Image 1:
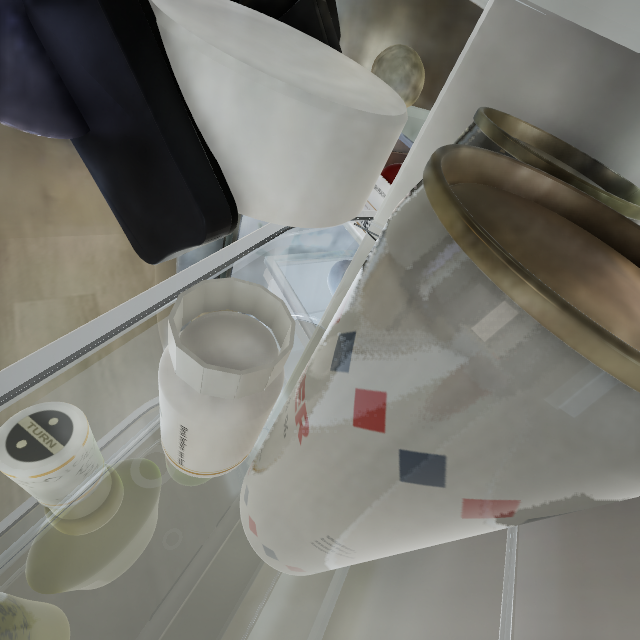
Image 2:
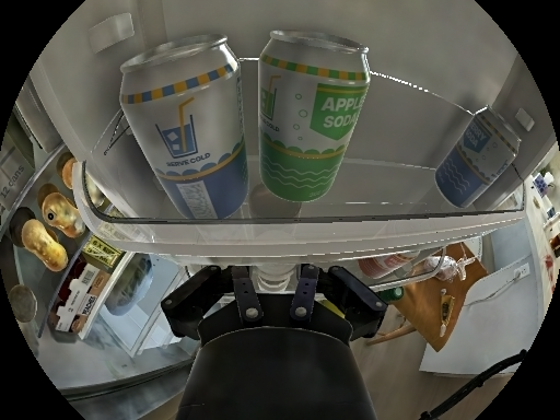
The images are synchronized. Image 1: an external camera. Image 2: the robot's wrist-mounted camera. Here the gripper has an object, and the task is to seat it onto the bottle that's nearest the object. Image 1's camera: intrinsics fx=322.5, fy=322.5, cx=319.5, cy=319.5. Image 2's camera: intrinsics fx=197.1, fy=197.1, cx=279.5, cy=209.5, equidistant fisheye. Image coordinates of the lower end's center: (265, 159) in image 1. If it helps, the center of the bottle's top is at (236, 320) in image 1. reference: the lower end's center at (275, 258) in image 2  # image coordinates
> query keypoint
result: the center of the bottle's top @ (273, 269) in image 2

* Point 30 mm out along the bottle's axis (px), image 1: (255, 243)
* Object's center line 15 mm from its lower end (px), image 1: (286, 74)
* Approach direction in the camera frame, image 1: [-0.33, 0.62, 0.71]
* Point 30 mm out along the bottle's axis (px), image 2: (274, 262)
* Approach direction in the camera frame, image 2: [-0.06, 0.54, 0.84]
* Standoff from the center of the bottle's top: 49.2 mm
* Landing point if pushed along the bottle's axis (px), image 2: (273, 271)
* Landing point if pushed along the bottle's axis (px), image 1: (231, 314)
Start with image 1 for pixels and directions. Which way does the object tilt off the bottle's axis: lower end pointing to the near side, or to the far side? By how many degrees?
0 degrees
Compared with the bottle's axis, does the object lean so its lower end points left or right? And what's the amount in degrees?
Left, 1 degree
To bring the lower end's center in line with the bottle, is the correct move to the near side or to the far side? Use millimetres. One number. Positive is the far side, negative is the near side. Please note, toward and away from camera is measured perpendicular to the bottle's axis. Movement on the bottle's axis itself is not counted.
-1.8
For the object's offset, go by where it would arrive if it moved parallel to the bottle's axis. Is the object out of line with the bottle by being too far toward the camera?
No
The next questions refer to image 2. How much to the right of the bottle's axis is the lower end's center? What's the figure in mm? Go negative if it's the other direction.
-0.2
